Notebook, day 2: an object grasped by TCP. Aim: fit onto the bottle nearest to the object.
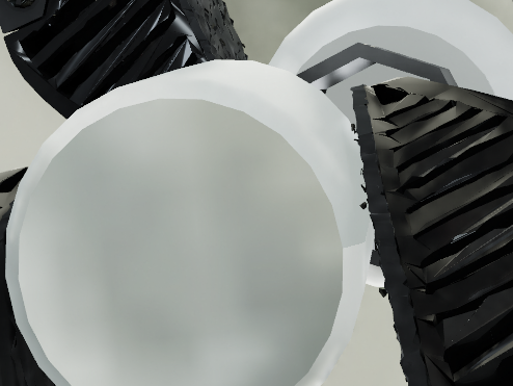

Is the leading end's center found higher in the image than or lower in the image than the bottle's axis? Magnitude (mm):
4 mm lower

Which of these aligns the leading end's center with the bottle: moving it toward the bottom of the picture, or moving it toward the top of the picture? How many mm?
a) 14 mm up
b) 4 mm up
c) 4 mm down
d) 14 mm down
b

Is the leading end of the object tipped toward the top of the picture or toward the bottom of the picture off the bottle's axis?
up

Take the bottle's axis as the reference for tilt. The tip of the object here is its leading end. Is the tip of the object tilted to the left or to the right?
The tip is tilted to the left.

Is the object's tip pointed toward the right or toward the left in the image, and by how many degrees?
Toward the left, 3°

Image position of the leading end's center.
[231, 205]

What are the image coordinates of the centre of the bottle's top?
[367, 153]

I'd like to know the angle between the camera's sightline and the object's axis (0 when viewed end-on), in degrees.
12

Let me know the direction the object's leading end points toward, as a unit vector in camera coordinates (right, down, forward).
[0.12, 0.04, 0.99]

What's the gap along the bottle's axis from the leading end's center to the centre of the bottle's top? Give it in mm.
Can't tell exactly from nearly end-on: about 0 to 14 mm. A side view would settle it.

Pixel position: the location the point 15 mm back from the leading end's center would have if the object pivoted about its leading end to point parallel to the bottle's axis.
[194, 222]

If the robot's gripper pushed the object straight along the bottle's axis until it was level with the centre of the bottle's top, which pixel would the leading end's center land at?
[249, 196]

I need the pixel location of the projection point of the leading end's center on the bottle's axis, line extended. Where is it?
[357, 158]
